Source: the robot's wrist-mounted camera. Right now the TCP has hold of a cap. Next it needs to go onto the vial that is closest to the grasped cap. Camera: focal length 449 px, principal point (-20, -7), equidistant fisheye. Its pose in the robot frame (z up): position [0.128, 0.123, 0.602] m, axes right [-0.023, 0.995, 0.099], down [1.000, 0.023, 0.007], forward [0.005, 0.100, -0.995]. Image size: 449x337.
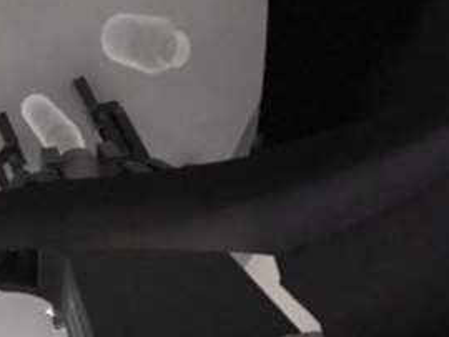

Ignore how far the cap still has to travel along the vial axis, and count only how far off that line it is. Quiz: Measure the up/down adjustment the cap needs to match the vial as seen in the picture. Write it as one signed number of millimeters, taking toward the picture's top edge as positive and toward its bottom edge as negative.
+3.5 mm
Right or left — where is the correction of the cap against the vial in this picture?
Right
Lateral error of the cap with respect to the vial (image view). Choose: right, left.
Left
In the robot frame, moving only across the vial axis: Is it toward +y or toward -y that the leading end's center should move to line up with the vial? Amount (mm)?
+y, 1.8 mm
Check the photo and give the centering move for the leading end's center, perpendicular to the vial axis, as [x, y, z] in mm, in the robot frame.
[-3.5, 1.8, 0.0]
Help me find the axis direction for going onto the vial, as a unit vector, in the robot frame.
[0.00, 0.00, -1.00]
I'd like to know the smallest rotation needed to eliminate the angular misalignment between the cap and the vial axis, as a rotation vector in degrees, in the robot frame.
[-5, -3, 0]
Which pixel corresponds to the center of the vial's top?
(70, 148)
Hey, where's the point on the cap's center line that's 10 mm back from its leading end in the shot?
(80, 175)
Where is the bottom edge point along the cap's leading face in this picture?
(74, 184)
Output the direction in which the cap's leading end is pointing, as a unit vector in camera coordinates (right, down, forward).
[0.00, -0.06, 1.00]
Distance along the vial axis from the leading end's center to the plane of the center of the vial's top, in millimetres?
15.7 mm
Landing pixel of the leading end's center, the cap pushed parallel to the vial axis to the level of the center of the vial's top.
(66, 154)
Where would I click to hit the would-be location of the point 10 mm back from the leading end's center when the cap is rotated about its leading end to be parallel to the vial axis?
(82, 174)
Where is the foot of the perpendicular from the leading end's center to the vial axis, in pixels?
(79, 159)
